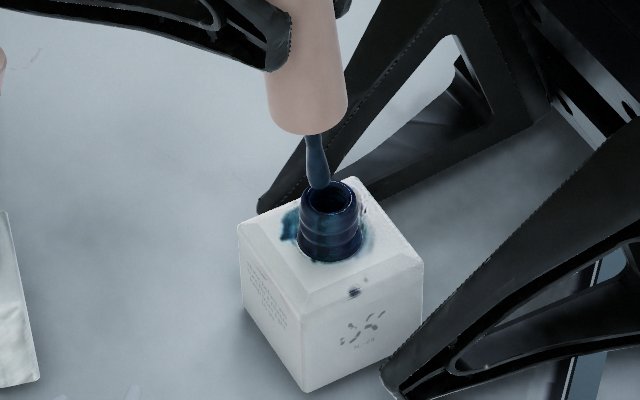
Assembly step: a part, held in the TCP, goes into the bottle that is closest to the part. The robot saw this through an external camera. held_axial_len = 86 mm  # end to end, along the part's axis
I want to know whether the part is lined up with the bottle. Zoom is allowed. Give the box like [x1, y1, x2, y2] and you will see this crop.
[240, 100, 400, 260]
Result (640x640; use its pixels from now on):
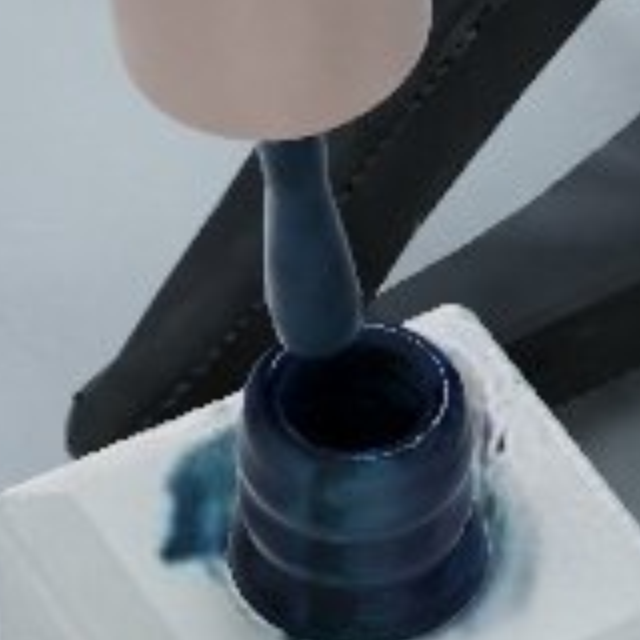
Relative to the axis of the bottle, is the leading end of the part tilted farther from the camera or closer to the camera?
farther
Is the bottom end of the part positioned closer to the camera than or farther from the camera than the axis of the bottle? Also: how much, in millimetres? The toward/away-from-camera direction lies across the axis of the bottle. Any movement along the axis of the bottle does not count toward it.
1.2 mm farther
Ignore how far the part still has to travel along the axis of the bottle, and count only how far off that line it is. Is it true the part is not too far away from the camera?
No
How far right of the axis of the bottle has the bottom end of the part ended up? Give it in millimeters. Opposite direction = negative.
-1.7
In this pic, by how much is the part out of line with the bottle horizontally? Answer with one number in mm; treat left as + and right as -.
+1.7 mm
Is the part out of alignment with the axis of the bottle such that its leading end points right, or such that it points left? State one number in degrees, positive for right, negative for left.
4
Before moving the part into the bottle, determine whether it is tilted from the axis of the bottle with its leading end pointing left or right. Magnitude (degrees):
4° right
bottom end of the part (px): [320, 336]
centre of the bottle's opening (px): [353, 389]
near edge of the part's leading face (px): [321, 371]
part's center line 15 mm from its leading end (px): [292, 151]
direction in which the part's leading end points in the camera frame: [0.09, 0.61, 0.79]
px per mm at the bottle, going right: 19.5
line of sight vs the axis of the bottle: 42°
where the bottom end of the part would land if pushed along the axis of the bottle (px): [321, 373]
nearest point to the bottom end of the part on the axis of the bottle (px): [353, 353]
